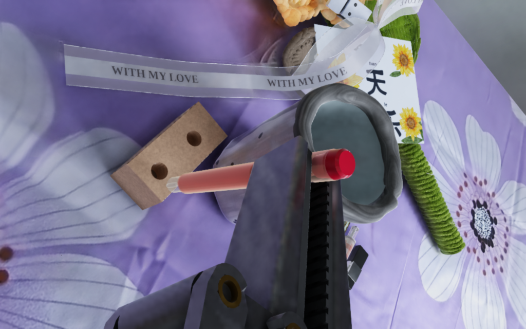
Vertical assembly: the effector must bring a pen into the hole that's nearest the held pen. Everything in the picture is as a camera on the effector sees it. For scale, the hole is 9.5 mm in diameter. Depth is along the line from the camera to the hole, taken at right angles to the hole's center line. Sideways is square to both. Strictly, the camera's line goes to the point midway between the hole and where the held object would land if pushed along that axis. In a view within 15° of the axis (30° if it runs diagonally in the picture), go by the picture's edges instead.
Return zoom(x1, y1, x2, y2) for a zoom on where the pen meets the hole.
zoom(130, 140, 230, 240)
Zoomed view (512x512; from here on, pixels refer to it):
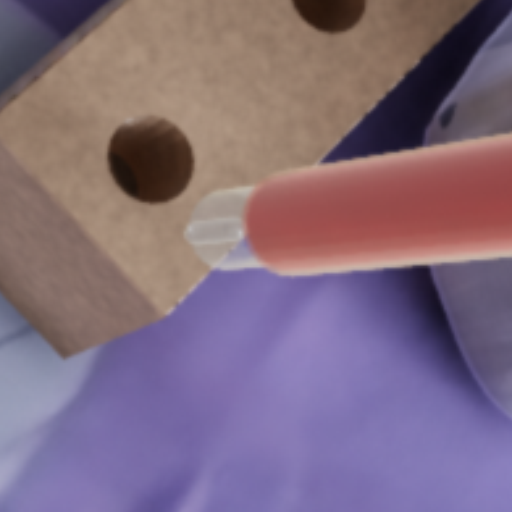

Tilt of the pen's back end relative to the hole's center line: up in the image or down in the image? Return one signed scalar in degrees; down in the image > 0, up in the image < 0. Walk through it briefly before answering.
Leading end at (190, 234)
50 mm back along its center line: (456, 200)
If it were straight, that would be at (420, 125)
The difference has a component of 83.1 px down in the image
At about 11.53 px/mm, that's 83.1 / 11.53 = 7.2 mm
Its back end leans asin(7.2 / 50) = 8° that way, so its leading end points up in the image
=> 8

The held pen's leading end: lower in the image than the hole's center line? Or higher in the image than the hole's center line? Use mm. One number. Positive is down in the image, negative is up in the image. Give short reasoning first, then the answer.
Leading end at (190, 234), hole at (151, 159)
Gap along the axis ≈ 2.5 mm
Pushed straight in, it lands at (181, 238)
Its miss has a component of 84.4 px down in the image
Scale that way ≈ 9.52 px/mm
Offset = 84.4 / 9.52 = 8.9 mm
=> 8.9
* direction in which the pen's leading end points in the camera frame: [-0.63, 0.10, 0.77]
